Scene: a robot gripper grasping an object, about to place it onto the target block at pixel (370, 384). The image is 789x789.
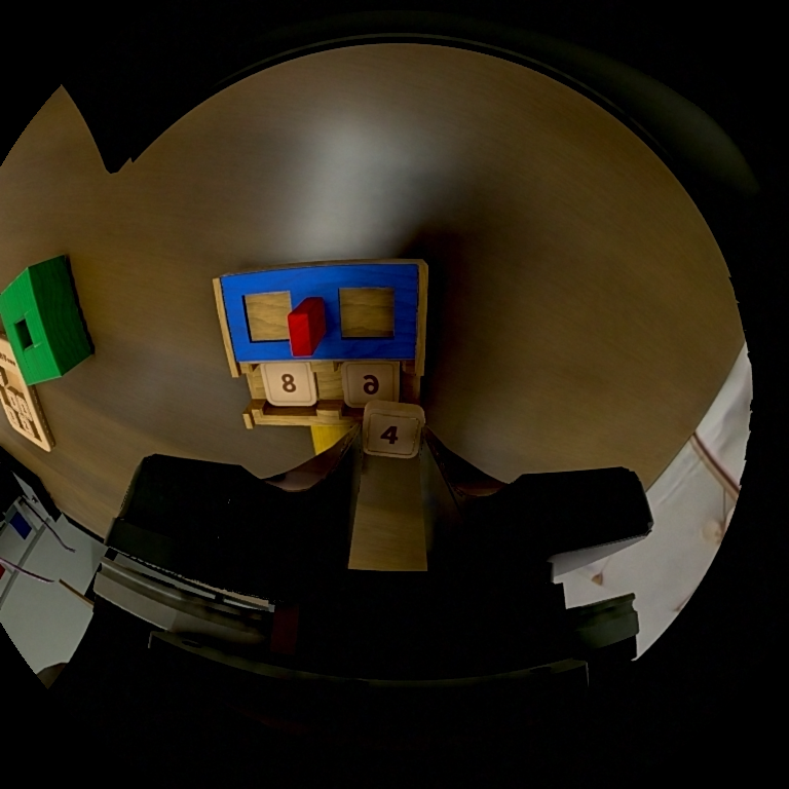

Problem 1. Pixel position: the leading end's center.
(392, 425)
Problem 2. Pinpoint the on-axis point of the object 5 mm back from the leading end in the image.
(392, 432)
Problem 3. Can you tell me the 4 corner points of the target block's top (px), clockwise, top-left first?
(339, 358), (400, 357), (399, 408), (344, 408)
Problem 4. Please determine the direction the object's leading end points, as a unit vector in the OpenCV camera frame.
[0.01, -0.52, 0.86]
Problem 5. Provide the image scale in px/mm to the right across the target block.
2.1
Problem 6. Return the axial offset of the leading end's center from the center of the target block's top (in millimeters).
10 mm
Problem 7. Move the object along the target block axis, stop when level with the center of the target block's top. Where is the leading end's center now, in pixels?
(392, 413)
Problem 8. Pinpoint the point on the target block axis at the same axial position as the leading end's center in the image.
(369, 395)
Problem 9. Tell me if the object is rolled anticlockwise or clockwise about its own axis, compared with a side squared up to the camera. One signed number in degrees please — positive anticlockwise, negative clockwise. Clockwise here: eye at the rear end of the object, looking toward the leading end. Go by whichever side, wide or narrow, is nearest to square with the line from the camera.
-6
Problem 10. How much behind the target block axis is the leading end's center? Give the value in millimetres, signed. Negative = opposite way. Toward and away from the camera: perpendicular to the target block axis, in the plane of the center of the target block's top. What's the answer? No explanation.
16
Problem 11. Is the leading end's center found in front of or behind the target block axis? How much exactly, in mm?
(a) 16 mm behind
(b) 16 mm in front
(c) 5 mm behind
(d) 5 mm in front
a
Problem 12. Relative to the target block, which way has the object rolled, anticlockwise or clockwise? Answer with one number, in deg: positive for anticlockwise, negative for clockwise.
-8
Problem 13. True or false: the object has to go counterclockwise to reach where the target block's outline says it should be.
True.
